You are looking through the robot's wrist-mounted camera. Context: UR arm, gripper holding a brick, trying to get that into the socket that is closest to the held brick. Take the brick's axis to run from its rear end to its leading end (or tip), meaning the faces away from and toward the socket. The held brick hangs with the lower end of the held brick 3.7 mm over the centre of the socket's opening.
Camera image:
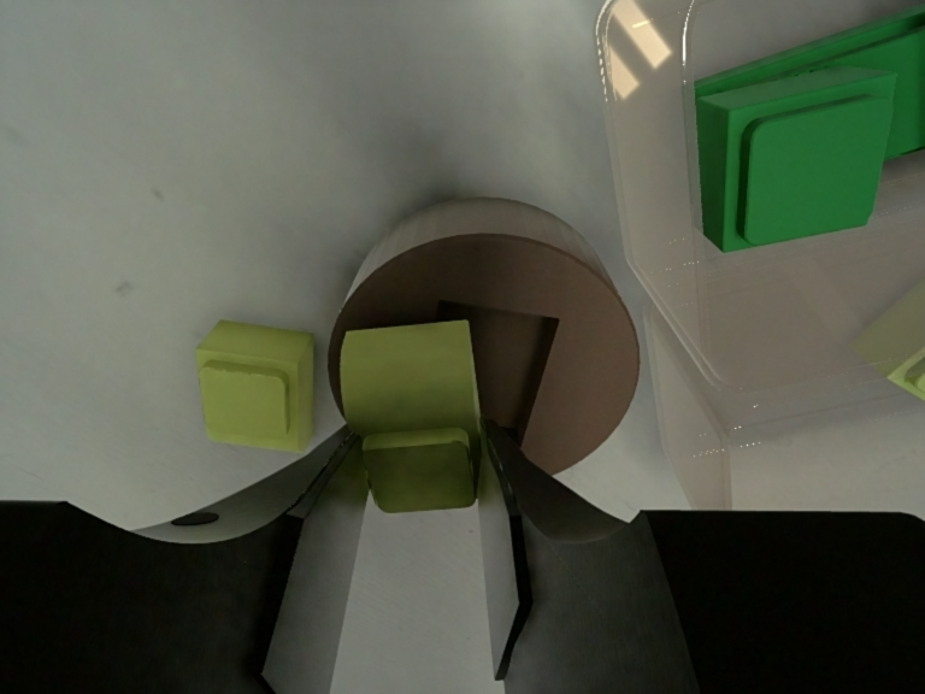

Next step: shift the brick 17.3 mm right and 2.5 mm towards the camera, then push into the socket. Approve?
Not yet. Tilt the brick's rear end 4 degrees towards the camera, pivoting on its leading end. Turn it 16 degrees clockwise, as seen from its rear end. Then make that move, and push it straight in.
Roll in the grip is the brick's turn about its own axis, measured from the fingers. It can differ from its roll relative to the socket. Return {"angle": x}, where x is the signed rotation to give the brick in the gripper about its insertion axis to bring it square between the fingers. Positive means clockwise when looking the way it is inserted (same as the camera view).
{"angle": 8}
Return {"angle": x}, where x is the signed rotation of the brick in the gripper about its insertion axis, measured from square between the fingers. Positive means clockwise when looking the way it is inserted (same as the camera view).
{"angle": -8}
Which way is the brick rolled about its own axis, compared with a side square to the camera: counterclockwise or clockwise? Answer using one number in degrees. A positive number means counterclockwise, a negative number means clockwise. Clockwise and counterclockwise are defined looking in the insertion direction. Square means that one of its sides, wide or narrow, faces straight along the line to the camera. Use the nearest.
13
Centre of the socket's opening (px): (482, 383)
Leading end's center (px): (421, 394)
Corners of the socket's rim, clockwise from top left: (438, 299), (560, 318), (519, 451), (416, 437)
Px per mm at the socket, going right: 3.5
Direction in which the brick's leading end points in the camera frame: [0.00, -0.60, 0.80]
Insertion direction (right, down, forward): [0.02, -0.53, 0.85]
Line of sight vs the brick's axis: 42 degrees
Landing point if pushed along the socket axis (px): (422, 386)
